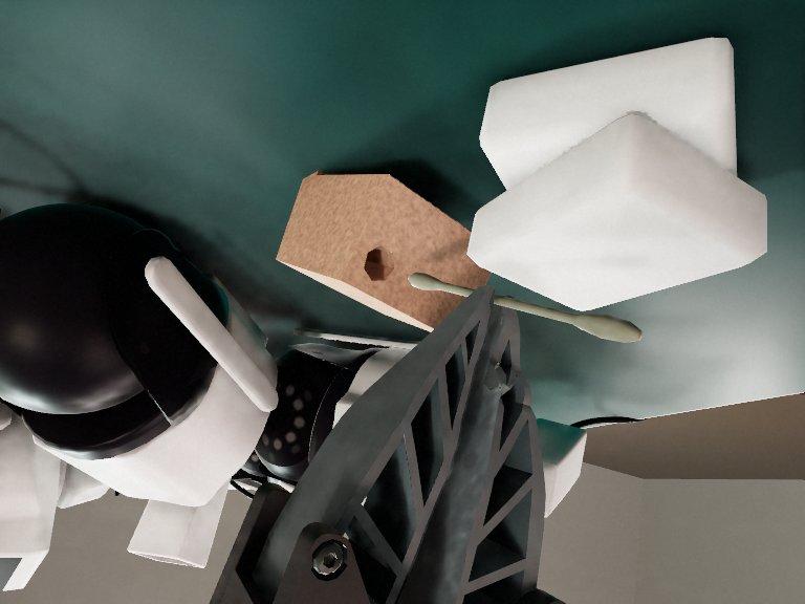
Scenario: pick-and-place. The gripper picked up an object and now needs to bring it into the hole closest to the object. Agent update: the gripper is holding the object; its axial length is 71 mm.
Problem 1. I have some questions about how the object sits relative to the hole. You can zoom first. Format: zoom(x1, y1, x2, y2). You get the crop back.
zoom(320, 190, 510, 380)
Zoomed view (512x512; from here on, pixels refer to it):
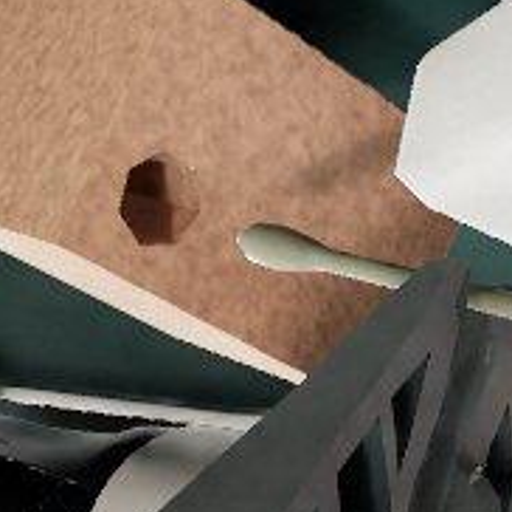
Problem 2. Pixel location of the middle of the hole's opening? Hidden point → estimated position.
(160,200)
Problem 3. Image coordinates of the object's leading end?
(244,238)
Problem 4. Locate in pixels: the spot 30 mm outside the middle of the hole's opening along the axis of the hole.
(332,242)
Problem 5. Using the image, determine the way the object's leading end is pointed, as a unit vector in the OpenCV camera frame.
[-0.55, -0.18, 0.82]
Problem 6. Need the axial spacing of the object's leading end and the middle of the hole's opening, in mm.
8.4 mm
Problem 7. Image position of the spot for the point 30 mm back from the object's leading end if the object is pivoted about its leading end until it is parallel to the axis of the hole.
(436,288)
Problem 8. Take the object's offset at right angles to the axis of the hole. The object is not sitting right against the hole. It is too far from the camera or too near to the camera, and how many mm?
Too far from the camera, by 5.8 mm.
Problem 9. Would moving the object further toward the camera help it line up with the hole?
Yes
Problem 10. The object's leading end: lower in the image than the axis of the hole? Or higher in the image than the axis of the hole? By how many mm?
lower, 1.7 mm
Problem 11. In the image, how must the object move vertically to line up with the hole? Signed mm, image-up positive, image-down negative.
+1.7 mm
